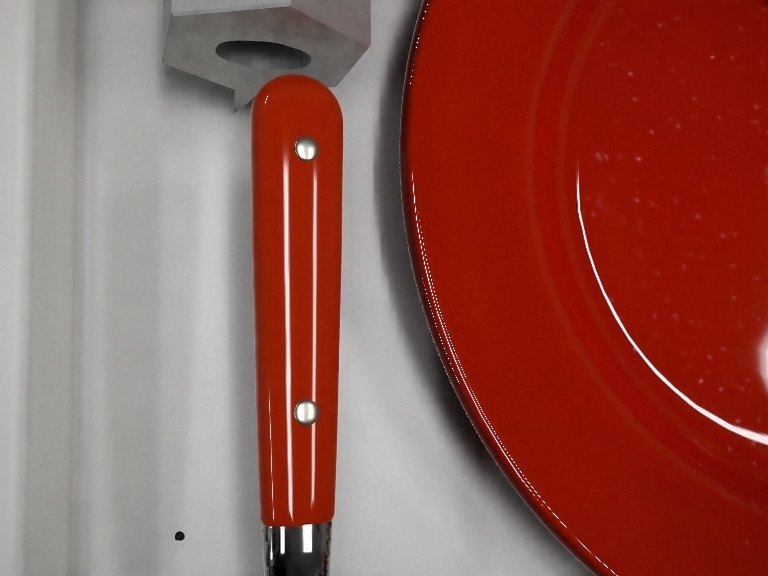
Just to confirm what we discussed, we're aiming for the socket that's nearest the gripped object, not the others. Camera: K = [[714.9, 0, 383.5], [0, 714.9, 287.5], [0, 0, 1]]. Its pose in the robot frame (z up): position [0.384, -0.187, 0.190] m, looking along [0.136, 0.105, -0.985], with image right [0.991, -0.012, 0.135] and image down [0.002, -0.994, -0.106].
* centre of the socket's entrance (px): (264, 55)
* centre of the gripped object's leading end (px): (297, 76)
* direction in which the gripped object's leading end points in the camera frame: [-0.01, -0.99, 0.12]
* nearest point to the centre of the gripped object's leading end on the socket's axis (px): (263, 88)
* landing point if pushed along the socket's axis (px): (297, 41)
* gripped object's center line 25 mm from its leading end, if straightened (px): (297, 197)

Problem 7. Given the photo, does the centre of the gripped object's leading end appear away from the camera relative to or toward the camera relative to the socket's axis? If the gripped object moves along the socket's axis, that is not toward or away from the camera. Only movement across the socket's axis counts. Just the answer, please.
toward

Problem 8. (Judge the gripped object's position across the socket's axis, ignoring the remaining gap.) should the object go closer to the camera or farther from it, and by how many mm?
farther from the camera, 7.6 mm

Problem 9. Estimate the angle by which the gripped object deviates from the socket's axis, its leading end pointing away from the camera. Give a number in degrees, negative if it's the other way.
+1

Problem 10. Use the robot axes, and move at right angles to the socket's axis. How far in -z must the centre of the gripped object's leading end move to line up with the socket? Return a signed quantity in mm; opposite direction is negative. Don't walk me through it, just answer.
+7.5

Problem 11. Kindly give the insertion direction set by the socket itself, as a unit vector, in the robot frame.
[0.00, 1.00, 0.00]

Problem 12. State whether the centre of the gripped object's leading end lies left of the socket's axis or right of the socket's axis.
right

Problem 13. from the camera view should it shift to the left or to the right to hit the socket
to the left

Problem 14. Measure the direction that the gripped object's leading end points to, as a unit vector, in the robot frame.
[0.00, 1.00, -0.01]

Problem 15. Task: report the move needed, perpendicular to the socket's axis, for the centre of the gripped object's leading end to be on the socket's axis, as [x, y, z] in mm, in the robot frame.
[-6.9, 0.0, -7.5]
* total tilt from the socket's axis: 1°
